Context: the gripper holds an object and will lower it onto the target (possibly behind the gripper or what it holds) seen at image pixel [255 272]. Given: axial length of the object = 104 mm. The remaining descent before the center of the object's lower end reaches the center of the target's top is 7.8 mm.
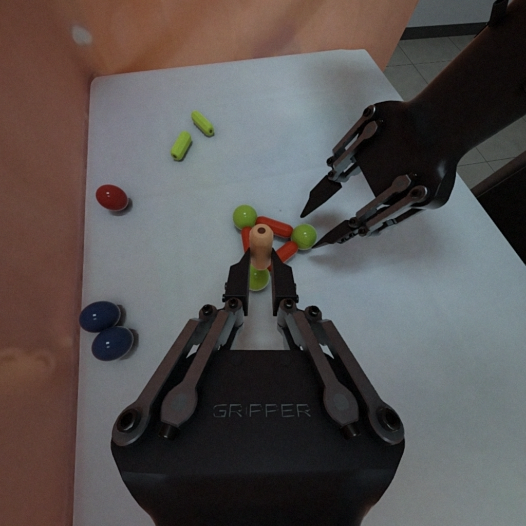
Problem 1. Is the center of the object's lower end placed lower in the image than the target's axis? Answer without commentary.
yes

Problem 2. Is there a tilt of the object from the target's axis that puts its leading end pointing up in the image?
no

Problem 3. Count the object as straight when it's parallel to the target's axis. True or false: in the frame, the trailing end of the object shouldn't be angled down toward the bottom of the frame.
False
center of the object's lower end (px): [260, 275]
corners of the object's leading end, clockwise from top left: [246, 275], [260, 264], [273, 276], [259, 288]
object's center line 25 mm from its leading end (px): [260, 265]
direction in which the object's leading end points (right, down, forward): [-0.02, 0.48, 0.88]
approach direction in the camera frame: [-0.03, 0.31, 0.95]
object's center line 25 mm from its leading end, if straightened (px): [260, 269]
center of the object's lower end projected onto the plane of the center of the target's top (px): [260, 277]
